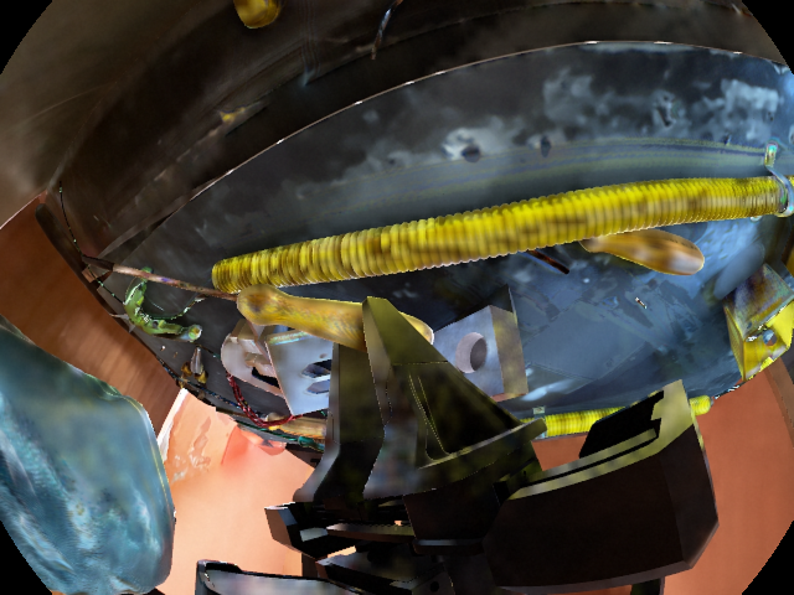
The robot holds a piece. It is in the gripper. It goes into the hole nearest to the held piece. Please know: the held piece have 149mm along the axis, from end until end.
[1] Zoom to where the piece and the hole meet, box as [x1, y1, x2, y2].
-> [270, 210, 530, 470]
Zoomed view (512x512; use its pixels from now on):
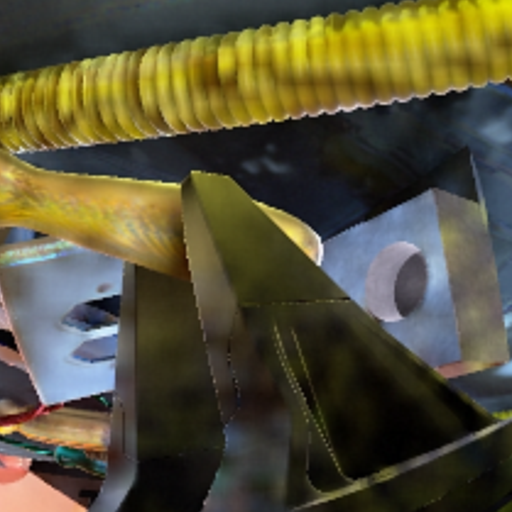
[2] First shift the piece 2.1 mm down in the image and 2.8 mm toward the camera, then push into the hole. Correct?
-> Yes. It's already straight, so go ahead.
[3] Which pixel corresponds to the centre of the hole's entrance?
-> [395, 281]
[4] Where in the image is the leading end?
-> [308, 257]
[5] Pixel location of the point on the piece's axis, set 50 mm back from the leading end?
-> [118, 219]
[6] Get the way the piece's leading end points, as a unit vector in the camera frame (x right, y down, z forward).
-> [0.81, 0.22, 0.55]
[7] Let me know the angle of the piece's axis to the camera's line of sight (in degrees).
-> 50°
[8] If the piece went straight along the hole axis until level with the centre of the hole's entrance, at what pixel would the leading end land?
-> [389, 272]
